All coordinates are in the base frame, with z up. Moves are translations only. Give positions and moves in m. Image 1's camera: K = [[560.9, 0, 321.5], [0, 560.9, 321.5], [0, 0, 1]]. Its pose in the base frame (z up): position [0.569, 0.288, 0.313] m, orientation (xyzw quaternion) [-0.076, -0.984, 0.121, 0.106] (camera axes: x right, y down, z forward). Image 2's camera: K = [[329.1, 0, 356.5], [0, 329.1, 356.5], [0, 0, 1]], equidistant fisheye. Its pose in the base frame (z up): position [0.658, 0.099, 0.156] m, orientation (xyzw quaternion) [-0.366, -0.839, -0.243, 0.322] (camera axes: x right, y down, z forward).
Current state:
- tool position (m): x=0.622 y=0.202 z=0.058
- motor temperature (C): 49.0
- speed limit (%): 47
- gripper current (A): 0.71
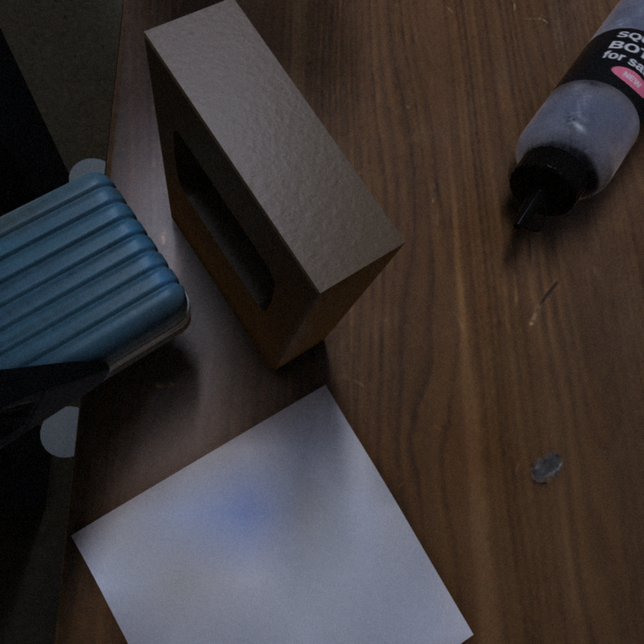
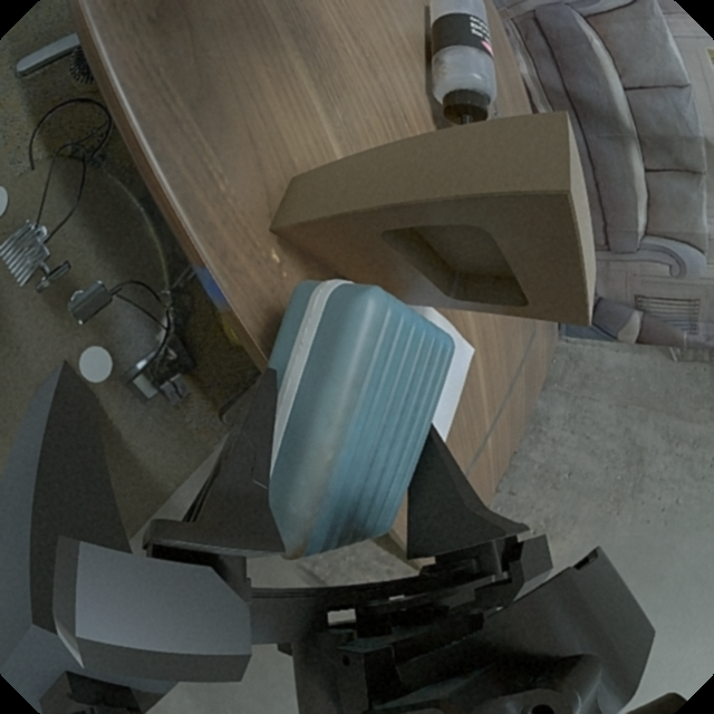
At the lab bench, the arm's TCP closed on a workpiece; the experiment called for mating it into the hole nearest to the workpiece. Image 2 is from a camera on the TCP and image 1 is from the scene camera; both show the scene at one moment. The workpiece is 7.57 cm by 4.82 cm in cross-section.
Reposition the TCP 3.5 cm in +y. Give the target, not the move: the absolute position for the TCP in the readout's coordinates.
x=0.622 y=0.237 z=0.058
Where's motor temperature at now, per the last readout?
49.0 C
